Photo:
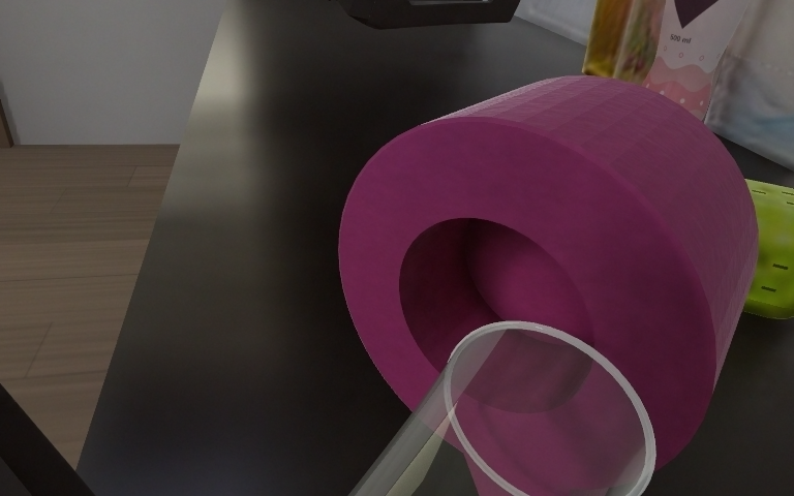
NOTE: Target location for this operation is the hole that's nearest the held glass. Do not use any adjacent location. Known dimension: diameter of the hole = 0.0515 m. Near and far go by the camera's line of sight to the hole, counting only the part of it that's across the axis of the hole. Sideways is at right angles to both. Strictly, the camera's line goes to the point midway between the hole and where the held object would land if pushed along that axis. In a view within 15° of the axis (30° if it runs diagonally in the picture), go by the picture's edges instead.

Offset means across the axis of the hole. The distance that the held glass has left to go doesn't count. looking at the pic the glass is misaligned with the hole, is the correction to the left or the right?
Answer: to the left

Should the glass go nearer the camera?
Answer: Yes

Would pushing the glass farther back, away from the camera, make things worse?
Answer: Yes

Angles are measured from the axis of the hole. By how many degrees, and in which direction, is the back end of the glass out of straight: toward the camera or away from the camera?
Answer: 5°, toward the camera
